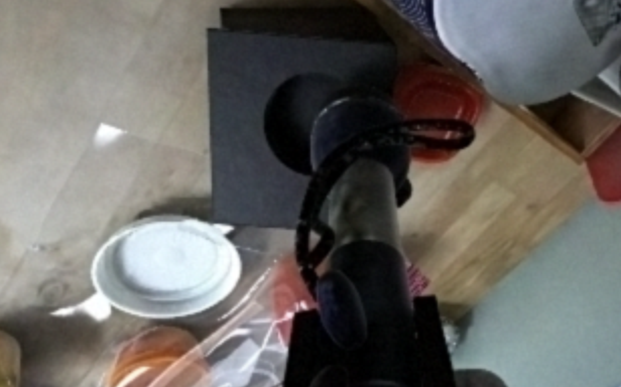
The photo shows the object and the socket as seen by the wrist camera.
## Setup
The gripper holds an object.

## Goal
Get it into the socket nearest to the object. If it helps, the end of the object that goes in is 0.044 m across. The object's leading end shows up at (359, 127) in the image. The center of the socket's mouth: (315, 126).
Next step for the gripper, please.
Swing the object's rear end 2° to the left and 19° toward the top of the picture, pivoting on its leading end. Move the object 21 mm to the left. Then slide it straight in.
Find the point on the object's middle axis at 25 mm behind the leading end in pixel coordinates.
(361, 155)
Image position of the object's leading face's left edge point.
(313, 128)
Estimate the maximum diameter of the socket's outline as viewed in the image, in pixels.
107
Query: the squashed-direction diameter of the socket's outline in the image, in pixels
101
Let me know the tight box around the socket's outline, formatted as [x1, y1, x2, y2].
[263, 72, 367, 176]
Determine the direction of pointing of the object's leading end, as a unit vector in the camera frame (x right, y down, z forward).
[-0.05, -0.63, 0.78]
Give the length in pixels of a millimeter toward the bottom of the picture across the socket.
2.1
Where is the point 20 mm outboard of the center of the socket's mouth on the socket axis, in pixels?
(310, 133)
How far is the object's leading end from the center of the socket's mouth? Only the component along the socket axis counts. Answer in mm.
Hard to tell from nearly end-on: roughly 0 to 13 mm. A look from the side would settle it.
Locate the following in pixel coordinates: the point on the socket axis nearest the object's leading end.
(313, 128)
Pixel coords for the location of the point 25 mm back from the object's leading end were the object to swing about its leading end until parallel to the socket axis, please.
(358, 137)
